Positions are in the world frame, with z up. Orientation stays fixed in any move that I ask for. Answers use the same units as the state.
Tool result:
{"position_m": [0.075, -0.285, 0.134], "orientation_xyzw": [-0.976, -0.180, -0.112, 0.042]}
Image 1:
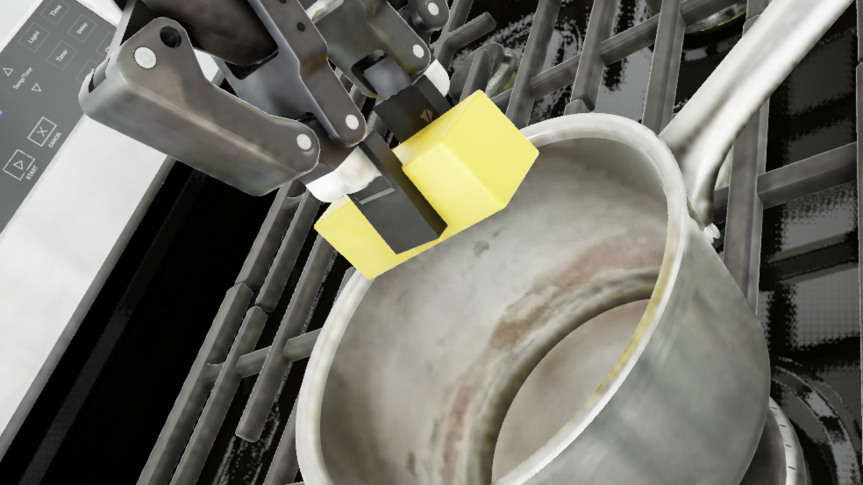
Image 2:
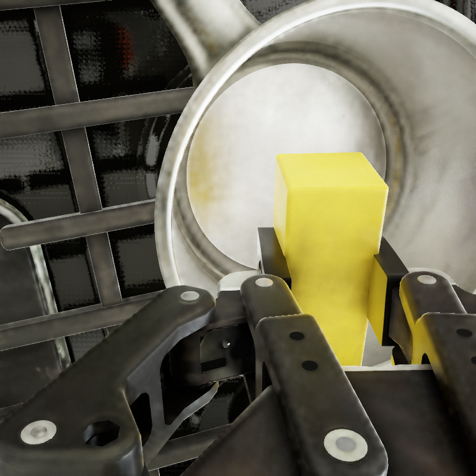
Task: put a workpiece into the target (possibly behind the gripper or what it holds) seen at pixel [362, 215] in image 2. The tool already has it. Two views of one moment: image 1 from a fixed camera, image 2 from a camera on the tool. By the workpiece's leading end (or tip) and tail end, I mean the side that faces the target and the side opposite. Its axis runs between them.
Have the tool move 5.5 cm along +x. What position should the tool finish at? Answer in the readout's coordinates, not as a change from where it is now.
[0.130, -0.285, 0.134]
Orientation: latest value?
[-0.976, -0.180, -0.112, 0.042]
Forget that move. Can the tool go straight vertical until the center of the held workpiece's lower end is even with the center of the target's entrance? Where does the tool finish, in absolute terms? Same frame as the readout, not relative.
[0.075, -0.285, 0.121]
